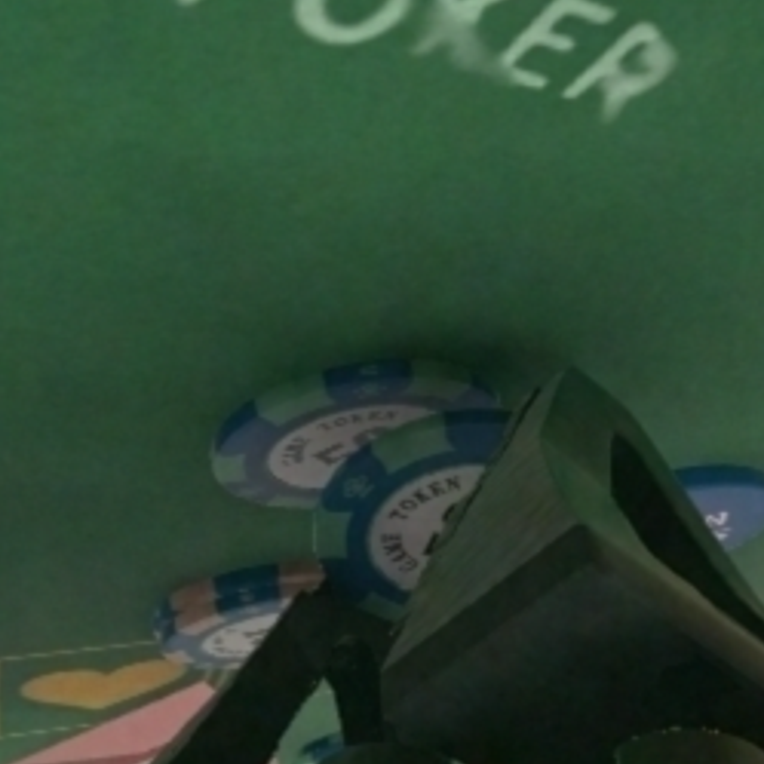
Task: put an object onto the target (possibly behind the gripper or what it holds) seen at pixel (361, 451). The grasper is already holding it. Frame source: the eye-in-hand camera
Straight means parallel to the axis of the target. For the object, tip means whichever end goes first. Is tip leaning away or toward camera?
away
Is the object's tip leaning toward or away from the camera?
It's leaning away from the camera.
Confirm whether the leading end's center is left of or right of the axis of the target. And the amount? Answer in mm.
11.5 mm right
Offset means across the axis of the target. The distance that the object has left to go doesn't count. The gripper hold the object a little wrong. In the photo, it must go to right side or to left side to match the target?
Left side
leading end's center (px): (464, 517)
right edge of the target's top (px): (505, 420)
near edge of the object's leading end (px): (447, 407)
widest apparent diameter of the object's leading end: 301 px
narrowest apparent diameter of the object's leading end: 203 px
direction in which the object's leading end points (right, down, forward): [-0.15, -0.72, 0.68]
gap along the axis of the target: 12.8 mm
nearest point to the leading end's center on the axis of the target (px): (379, 537)
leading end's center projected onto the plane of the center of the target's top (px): (444, 431)
